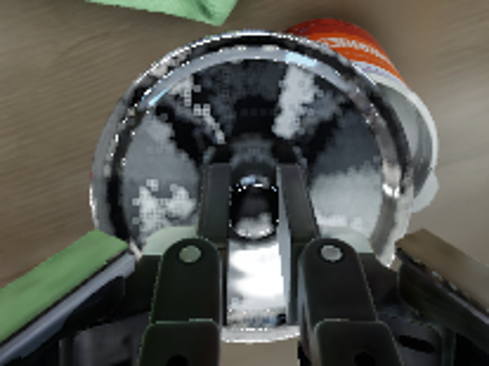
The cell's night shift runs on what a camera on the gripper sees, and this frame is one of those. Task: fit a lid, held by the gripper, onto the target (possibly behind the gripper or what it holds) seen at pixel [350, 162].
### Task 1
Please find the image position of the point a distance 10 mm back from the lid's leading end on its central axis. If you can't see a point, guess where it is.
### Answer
[254, 204]

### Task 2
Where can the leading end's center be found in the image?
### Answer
[253, 187]

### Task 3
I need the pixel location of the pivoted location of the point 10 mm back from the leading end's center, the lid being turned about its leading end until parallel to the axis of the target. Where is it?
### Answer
[254, 211]

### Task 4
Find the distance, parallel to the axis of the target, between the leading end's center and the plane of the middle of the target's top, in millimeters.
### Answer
19.4 mm

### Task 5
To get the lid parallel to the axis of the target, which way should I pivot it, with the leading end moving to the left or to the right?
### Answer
right

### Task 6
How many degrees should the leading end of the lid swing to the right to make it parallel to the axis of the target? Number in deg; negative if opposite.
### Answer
2

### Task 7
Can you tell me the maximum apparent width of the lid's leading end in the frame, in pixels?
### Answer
321 px

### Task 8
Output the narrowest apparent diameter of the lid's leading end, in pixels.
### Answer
305 px

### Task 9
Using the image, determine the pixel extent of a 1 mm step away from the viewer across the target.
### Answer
2.4

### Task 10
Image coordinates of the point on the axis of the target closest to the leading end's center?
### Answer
[363, 201]

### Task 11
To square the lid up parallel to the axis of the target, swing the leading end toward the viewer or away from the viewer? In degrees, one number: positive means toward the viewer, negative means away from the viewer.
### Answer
12

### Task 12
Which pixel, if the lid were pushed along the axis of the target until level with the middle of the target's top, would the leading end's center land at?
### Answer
[252, 148]

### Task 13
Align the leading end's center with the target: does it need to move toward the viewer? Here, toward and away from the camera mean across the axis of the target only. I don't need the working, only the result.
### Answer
no

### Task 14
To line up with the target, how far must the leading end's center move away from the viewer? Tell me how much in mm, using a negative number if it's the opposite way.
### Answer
12.2

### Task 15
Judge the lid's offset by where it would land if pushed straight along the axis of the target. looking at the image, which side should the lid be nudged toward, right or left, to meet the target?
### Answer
right

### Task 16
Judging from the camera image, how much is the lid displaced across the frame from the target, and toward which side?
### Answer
32.7 mm toward the left
